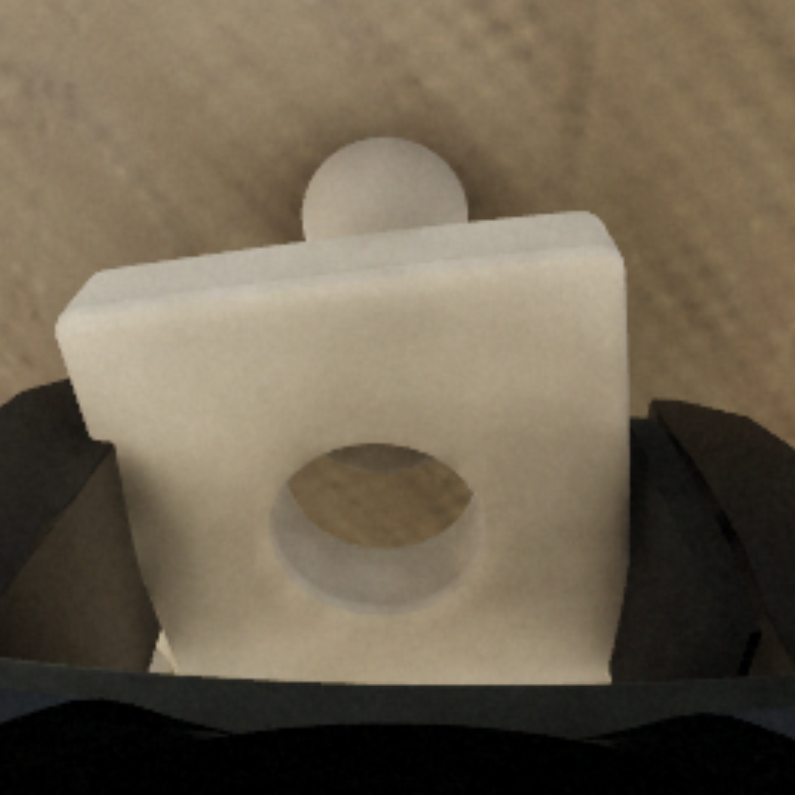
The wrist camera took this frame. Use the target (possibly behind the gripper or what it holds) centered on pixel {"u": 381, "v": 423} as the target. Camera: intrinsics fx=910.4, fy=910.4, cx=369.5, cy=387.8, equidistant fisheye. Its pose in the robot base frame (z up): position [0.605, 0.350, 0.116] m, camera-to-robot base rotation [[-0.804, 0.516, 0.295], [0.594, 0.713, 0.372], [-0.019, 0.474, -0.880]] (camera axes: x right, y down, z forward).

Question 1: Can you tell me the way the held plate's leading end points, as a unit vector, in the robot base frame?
[-0.03, 0.01, -1.00]
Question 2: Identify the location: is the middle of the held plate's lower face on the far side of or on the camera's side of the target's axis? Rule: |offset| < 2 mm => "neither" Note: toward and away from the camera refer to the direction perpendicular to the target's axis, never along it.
far side
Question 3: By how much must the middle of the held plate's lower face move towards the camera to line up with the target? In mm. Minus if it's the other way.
4.3
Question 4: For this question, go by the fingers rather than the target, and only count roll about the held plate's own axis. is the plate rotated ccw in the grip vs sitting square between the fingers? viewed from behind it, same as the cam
yes
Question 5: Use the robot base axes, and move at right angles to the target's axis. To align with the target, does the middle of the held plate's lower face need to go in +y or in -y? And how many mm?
-y, 3.2 mm
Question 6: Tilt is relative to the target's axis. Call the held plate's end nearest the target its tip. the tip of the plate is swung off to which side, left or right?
right
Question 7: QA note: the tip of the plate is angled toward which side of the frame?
Right
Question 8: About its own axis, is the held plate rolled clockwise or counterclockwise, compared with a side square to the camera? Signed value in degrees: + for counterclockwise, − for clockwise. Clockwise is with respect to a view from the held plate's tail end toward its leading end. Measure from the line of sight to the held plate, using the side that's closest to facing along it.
12
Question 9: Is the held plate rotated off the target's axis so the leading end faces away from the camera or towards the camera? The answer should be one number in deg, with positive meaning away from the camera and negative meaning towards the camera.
-1
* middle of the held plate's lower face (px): [377, 467]
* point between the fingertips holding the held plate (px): [387, 476]
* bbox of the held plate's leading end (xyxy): [87, 199, 611, 656]
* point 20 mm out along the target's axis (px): [378, 564]
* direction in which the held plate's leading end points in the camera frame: [0.05, -0.48, 0.87]
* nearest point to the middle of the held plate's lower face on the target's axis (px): [381, 427]
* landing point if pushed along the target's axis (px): [377, 462]
